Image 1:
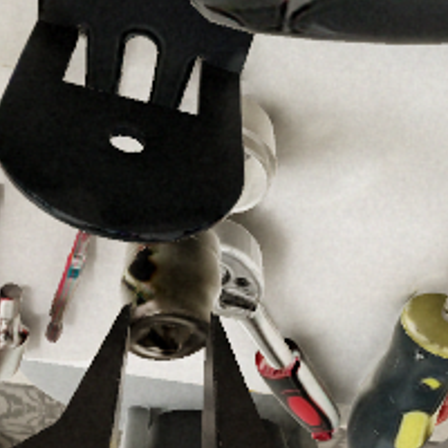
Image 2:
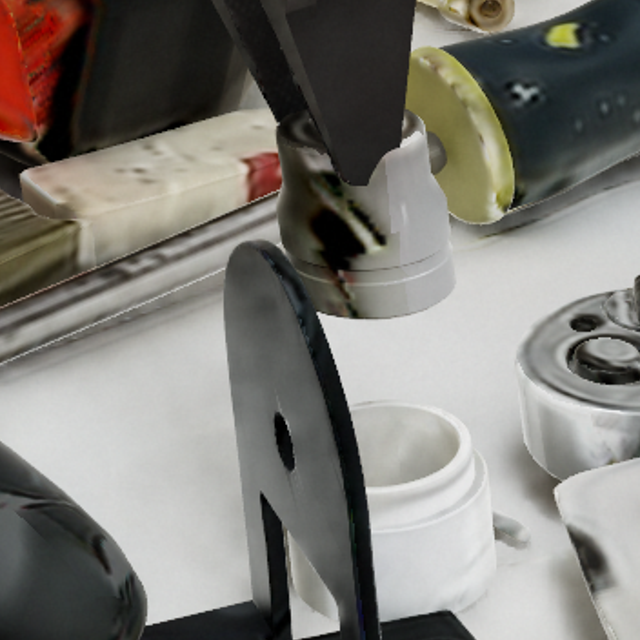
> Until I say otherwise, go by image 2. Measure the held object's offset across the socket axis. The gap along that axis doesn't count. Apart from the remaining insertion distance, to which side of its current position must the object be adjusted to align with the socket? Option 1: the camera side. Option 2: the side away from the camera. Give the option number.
2
